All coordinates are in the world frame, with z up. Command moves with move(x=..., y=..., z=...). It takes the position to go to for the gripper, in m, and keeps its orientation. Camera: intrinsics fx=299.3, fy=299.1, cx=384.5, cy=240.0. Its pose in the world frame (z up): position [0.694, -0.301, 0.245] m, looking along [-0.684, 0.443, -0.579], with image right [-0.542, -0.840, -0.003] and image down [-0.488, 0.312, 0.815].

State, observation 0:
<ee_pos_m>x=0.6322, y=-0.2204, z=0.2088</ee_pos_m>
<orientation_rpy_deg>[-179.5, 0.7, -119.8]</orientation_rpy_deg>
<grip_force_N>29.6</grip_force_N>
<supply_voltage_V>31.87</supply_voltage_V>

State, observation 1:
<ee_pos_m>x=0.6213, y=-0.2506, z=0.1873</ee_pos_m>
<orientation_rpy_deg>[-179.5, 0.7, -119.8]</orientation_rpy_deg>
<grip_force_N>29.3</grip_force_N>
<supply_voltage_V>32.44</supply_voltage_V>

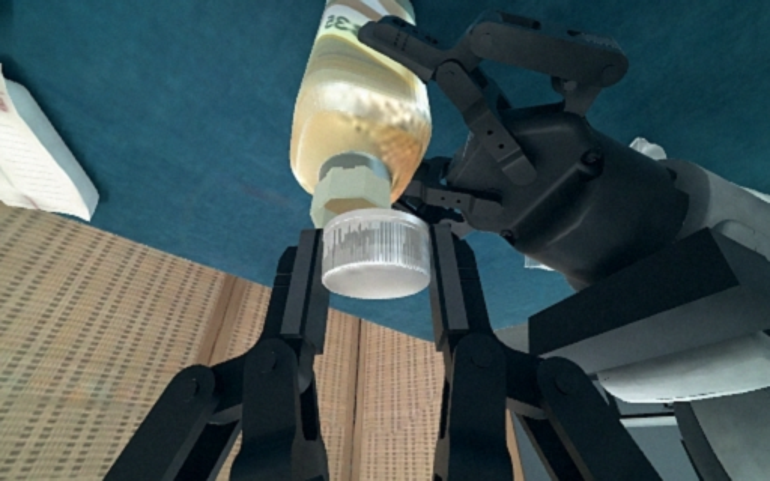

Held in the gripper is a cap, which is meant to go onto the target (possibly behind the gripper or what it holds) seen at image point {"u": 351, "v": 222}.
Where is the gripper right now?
x=0.6213, y=-0.2506, z=0.1873
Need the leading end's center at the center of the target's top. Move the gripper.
move(x=0.6243, y=-0.2413, z=0.1792)
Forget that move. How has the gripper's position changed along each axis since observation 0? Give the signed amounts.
x=-0.0109, y=-0.0302, z=-0.0215
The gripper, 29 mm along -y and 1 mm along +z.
move(x=0.6213, y=-0.2796, z=0.1883)
